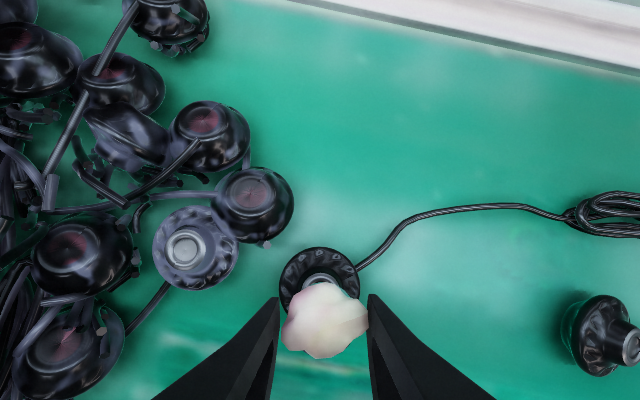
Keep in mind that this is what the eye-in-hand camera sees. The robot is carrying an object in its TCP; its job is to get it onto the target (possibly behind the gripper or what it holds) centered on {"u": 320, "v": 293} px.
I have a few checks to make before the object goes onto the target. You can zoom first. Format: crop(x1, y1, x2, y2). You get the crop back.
crop(240, 230, 380, 370)
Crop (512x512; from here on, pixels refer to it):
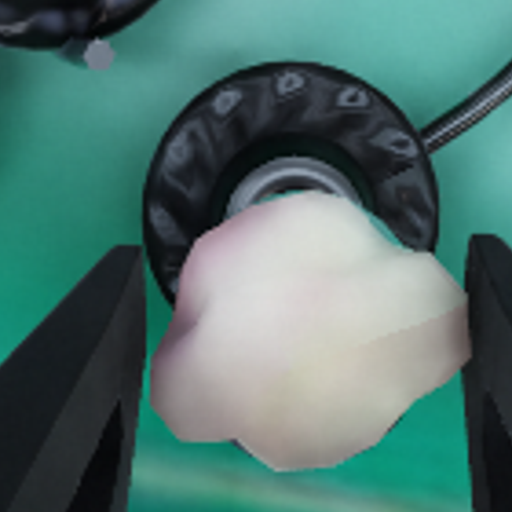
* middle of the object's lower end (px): (303, 309)
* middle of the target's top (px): (295, 230)
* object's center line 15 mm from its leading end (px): (300, 368)
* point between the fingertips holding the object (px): (303, 285)
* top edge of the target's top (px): (295, 154)
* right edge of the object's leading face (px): (422, 311)
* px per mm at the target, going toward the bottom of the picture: 8.3
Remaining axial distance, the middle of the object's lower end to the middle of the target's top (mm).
Hard to tell from nearly end-on: probably 14 to 30 mm. A side view would help.
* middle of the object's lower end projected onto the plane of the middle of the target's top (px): (295, 264)
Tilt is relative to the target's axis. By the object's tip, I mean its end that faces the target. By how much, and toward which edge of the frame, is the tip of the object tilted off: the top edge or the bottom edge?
3.9° toward the top edge
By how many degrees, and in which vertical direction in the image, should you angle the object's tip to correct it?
3.9° down
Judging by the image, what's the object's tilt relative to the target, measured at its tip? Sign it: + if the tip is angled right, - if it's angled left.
3.9°
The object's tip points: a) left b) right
b
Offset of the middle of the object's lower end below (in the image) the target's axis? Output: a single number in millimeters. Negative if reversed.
4.0
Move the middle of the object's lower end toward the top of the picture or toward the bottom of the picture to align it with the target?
up
